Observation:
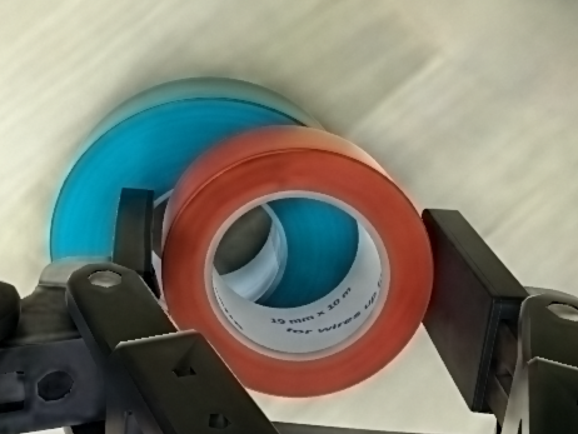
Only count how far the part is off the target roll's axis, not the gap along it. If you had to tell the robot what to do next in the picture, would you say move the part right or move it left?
I'd say move it left.
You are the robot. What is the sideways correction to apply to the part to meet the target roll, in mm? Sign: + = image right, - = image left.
-16.5 mm
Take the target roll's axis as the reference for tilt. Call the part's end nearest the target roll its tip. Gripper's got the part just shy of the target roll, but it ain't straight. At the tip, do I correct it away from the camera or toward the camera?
Toward
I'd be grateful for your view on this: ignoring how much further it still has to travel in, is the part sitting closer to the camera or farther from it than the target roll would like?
closer
